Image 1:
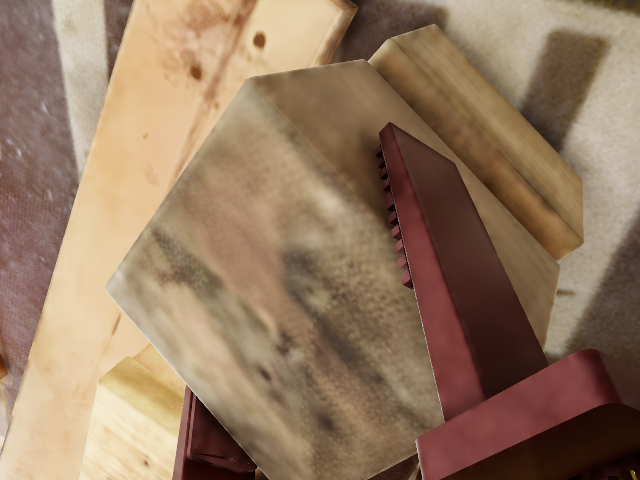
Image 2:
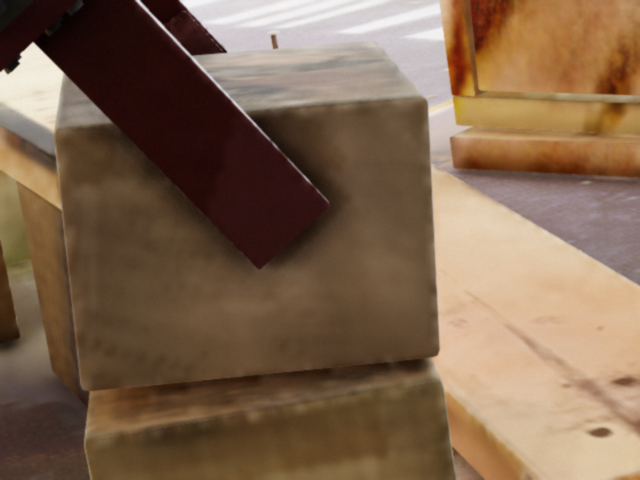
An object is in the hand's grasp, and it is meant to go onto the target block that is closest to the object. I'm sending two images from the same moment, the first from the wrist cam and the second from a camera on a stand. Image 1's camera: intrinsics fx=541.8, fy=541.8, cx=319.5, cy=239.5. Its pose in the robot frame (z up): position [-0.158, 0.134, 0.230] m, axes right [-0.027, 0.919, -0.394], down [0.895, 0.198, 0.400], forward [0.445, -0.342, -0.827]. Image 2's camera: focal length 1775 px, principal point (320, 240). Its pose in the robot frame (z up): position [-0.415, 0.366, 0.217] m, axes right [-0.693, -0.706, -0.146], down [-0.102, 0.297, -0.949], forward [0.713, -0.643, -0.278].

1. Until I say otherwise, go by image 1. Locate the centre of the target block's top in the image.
(391, 223)
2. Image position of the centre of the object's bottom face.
(373, 240)
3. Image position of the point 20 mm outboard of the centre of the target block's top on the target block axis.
(373, 247)
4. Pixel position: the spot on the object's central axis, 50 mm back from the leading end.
(304, 304)
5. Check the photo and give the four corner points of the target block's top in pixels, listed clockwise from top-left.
(388, 35), (587, 244), (393, 367), (239, 207)
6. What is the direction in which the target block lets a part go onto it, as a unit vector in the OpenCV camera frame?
[0.39, -0.40, 0.83]
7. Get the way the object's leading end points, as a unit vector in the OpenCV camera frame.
[0.45, -0.34, 0.83]
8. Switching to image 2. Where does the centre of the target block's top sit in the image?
(254, 350)
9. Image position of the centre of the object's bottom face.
(250, 322)
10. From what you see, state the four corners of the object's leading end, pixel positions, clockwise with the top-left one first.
(86, 291), (390, 263), (441, 358), (81, 394)
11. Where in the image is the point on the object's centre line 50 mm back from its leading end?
(235, 135)
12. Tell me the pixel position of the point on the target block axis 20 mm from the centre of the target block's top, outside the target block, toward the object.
(242, 277)
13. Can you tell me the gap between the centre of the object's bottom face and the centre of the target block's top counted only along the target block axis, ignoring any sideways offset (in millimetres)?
5.4 mm
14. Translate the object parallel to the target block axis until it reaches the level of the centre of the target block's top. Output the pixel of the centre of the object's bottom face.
(253, 342)
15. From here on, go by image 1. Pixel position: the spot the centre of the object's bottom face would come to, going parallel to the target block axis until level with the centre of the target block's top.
(378, 234)
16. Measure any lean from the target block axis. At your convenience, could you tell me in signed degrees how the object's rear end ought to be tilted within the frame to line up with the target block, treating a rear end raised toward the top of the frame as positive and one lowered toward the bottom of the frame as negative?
-3.3°
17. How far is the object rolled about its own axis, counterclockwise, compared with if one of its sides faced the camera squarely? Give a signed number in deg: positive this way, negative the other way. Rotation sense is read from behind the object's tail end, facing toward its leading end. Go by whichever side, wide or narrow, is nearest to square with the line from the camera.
-0.5
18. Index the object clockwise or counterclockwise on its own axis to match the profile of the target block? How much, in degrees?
clockwise, 1.4°
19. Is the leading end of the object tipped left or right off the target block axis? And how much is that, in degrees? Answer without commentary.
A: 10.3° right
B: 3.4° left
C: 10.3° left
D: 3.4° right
D
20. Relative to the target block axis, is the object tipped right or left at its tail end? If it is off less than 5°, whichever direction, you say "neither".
neither
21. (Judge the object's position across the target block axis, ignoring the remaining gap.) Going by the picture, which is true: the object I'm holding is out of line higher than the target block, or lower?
lower
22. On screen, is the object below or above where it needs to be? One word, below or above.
below
